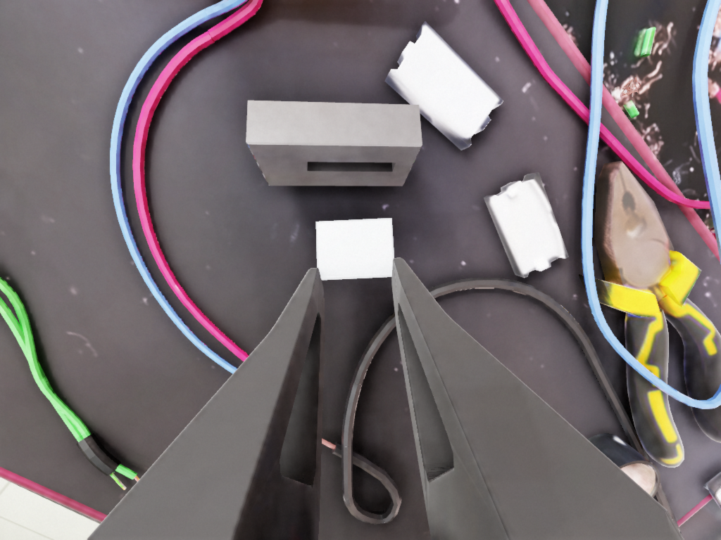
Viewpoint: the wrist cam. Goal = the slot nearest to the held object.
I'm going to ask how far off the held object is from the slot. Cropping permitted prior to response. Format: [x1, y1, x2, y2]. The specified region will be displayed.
[260, 130, 450, 320]
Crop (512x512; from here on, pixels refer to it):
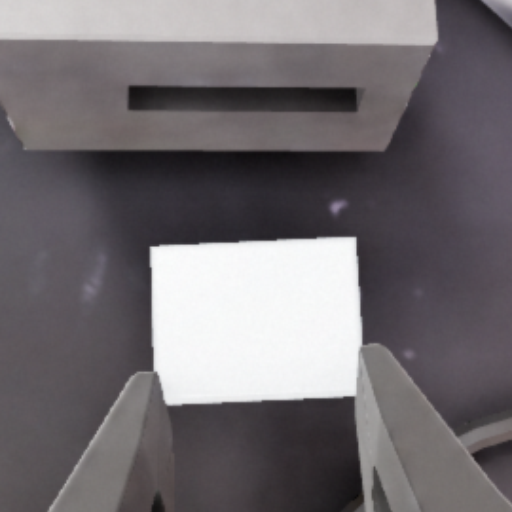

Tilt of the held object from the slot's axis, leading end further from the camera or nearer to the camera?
Nearer

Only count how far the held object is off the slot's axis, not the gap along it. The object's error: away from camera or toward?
Away from the camera.

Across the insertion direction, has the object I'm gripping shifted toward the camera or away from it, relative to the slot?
It has shifted away from the camera.

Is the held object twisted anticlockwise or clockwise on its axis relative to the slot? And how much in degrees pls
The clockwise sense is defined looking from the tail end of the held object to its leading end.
5.1° anticlockwise

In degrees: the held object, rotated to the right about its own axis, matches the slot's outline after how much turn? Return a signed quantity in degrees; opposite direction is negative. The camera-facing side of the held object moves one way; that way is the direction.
5.1
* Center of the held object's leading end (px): [253, 244]
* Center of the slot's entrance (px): [244, 99]
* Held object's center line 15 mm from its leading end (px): [258, 353]
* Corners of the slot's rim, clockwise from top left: [122, 85], [365, 88], [357, 112], [128, 110]
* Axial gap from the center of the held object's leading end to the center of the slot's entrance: 17.5 mm
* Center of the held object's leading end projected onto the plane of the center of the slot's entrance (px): [249, 125]
